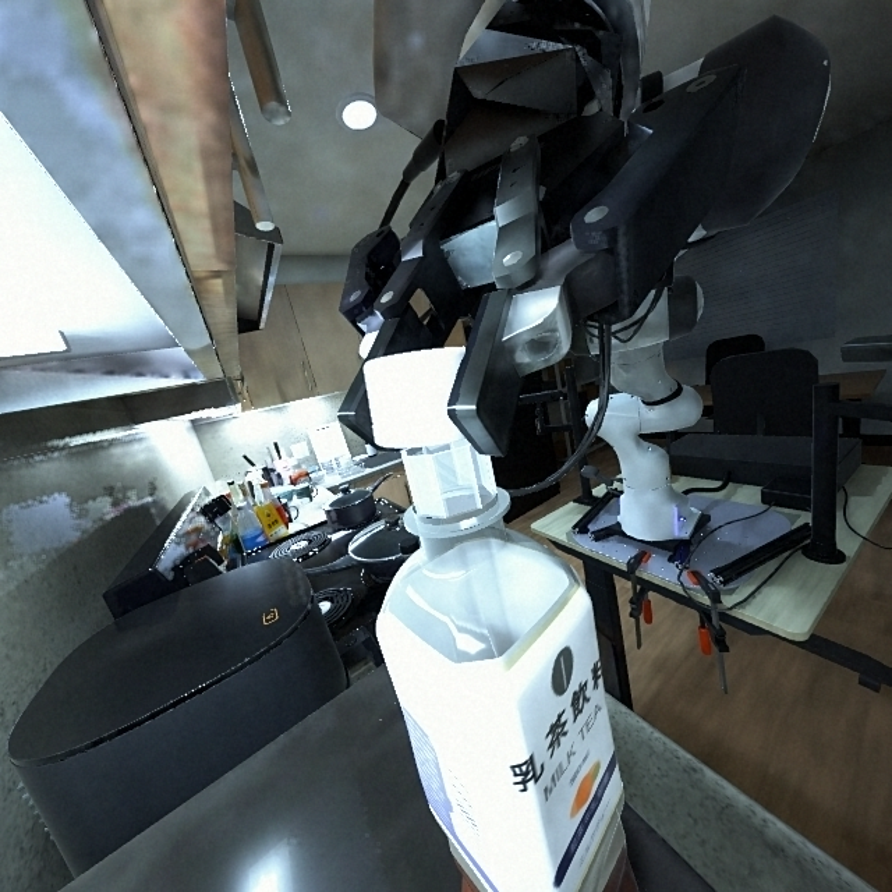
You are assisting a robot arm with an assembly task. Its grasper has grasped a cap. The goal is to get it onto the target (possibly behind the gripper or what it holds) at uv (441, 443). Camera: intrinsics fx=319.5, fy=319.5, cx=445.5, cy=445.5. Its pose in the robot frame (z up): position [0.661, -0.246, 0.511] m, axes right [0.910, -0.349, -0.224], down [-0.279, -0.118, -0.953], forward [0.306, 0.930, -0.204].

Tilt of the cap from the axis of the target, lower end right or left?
left
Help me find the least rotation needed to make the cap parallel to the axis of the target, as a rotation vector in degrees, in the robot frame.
[-3, -5, 0]
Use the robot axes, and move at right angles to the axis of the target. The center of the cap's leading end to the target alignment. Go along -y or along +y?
+y
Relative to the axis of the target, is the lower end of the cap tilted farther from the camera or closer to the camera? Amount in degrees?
farther, 1.5°
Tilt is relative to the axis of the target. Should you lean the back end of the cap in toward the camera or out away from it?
away
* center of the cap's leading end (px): (432, 433)
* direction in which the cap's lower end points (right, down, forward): [0.12, 0.97, 0.23]
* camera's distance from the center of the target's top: 9.5 cm
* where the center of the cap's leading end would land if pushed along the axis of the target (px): (435, 447)
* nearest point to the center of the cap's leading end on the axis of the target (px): (438, 429)
